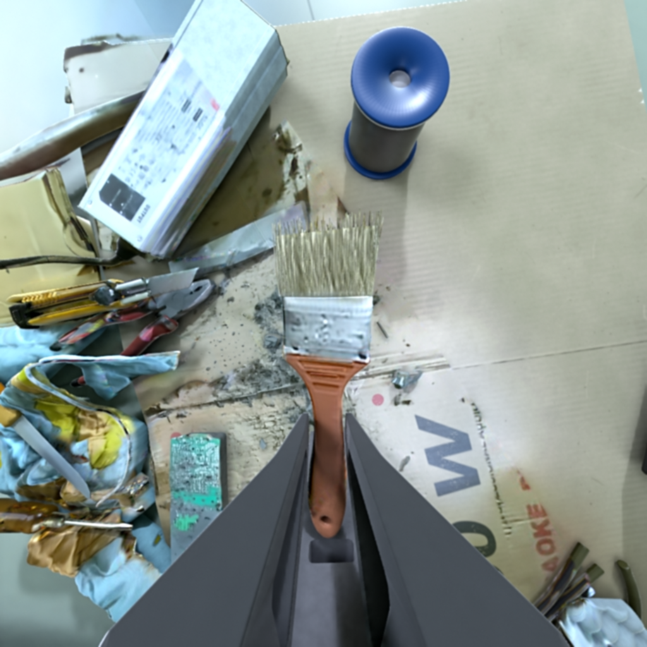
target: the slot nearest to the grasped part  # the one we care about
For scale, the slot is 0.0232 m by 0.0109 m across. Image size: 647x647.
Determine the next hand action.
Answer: Swing the grasped part's rear end 10 deg further from the camera, pivoting on its leading end. Twist it 13 deg anticlockwise, as seen from its rear end. Shift the grasped part 2.0 mm to the right and 5.2 mm nearer to the camera. Then slide it straight in.
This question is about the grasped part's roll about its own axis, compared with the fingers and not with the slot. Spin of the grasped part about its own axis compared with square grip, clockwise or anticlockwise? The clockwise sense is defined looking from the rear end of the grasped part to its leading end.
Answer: Clockwise
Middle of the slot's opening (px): (331, 550)
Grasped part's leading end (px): (327, 531)
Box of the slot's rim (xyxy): [308, 538, 355, 563]
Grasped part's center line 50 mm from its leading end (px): (326, 448)
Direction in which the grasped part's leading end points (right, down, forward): [0.01, 0.98, 0.17]
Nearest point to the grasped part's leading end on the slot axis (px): (331, 541)
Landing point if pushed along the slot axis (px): (327, 539)
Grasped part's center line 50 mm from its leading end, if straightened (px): (325, 438)
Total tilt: 10 deg
